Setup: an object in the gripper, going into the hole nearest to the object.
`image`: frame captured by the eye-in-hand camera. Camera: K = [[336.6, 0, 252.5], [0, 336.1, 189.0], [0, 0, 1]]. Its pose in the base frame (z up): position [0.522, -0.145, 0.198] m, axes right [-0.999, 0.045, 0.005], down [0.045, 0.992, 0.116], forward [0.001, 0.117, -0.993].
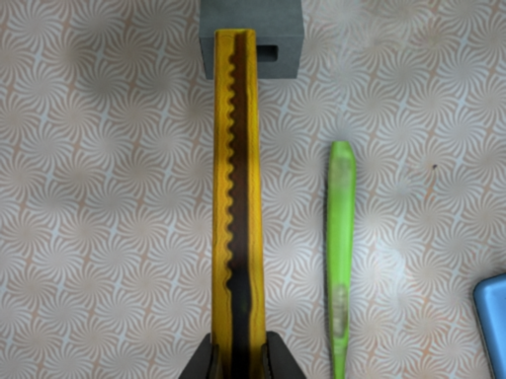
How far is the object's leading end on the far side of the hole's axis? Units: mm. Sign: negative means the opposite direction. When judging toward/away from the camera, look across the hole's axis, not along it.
-12.2
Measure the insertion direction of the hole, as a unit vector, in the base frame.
[-0.02, -0.87, -0.49]
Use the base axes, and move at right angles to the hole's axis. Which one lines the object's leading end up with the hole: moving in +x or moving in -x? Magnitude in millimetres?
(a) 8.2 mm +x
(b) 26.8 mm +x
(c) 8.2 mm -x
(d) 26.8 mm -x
c
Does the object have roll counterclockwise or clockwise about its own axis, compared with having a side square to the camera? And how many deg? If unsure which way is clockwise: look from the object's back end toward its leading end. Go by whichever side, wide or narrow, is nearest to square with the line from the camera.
counterclockwise, 1.9°
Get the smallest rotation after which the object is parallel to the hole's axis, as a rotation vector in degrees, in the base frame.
[5, 0, 0]
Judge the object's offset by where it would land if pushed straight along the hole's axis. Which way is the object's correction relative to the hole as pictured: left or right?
Right
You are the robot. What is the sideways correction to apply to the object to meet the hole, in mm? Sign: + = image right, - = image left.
+8.4 mm
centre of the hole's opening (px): (258, 53)
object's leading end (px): (235, 35)
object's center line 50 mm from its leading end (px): (236, 170)
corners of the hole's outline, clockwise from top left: (239, 45), (278, 44), (277, 61), (240, 62)
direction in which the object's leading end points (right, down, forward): [-0.02, -0.95, 0.31]
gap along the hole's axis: 3.7 mm
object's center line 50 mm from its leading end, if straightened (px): (235, 164)
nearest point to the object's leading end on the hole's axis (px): (259, 61)
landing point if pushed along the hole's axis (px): (235, 27)
